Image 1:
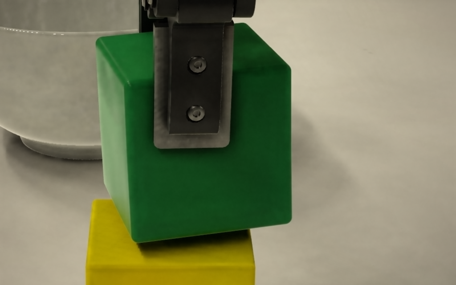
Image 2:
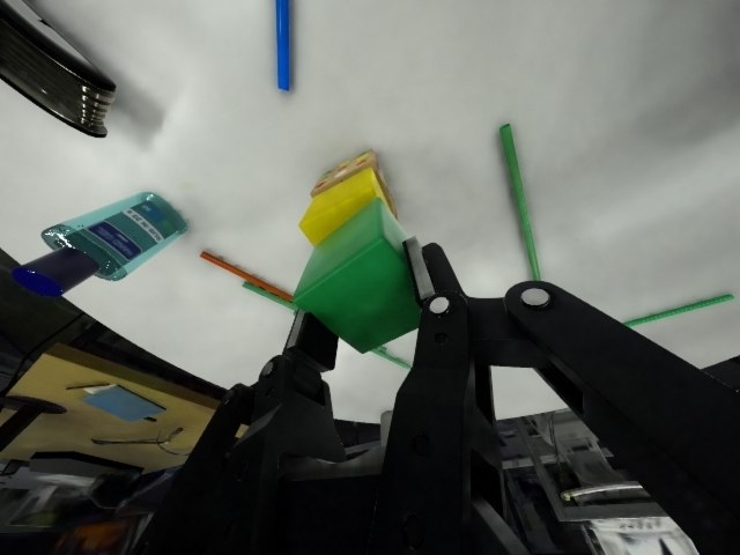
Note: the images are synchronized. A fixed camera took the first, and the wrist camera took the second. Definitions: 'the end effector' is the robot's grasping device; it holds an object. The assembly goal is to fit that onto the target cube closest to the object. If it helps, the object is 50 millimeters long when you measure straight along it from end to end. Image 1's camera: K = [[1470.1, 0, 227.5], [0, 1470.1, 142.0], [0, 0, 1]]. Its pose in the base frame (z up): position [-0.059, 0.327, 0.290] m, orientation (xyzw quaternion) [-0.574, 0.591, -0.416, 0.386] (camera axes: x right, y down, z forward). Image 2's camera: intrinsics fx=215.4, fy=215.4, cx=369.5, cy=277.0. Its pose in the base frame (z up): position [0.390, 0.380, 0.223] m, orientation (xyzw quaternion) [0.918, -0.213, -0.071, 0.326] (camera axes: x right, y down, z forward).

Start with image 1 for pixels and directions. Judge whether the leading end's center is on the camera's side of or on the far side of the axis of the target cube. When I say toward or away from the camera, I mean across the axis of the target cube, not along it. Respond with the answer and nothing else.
Far side

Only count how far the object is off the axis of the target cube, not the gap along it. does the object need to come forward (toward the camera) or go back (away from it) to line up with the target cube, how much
forward, 7.9 mm

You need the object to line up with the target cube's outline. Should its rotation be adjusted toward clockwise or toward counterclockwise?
It should be adjusted toward clockwise.

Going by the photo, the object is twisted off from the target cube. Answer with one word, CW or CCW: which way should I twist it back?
CW

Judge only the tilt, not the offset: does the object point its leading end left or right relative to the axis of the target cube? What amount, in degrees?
2.8° right

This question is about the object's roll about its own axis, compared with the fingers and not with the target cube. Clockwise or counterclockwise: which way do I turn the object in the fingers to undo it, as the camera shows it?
clockwise
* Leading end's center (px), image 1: [195, 205]
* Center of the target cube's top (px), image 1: [170, 229]
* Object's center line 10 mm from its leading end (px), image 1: [194, 175]
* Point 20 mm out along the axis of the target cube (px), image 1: [170, 169]
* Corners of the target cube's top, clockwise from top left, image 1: [91, 197], [246, 198], [256, 265], [84, 265]
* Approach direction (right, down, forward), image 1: [-0.02, 0.93, 0.36]
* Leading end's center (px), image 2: [370, 251]
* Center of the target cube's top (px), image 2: [353, 242]
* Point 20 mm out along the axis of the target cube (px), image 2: [352, 260]
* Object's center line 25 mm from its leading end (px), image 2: [370, 275]
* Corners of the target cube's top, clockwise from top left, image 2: [296, 225], [372, 187], [404, 257], [340, 283]
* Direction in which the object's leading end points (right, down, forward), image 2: [0.00, -0.59, 0.81]
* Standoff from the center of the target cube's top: 0.48 cm
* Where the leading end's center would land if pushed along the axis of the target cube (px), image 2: [370, 247]
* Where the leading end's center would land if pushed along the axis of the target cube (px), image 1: [194, 219]
